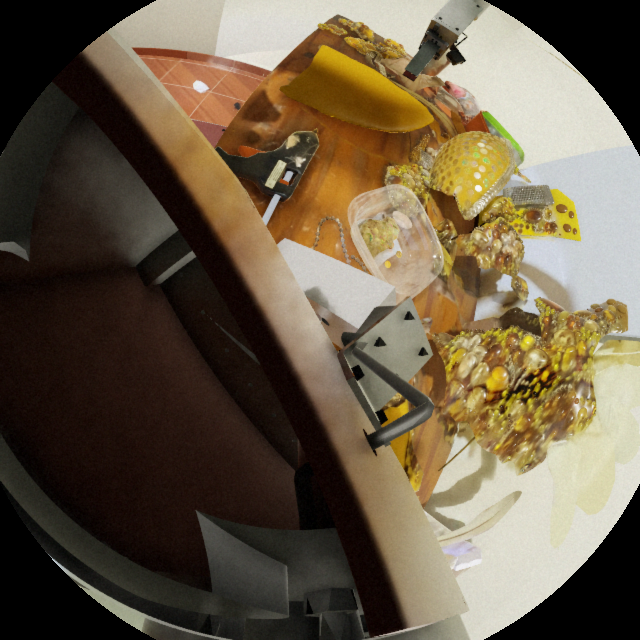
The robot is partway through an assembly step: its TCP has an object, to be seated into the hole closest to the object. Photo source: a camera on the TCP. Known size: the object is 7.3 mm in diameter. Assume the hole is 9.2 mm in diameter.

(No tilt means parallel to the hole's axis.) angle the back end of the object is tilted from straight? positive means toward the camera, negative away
+13°

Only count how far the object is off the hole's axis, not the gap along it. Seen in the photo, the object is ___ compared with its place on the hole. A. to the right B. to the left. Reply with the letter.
B
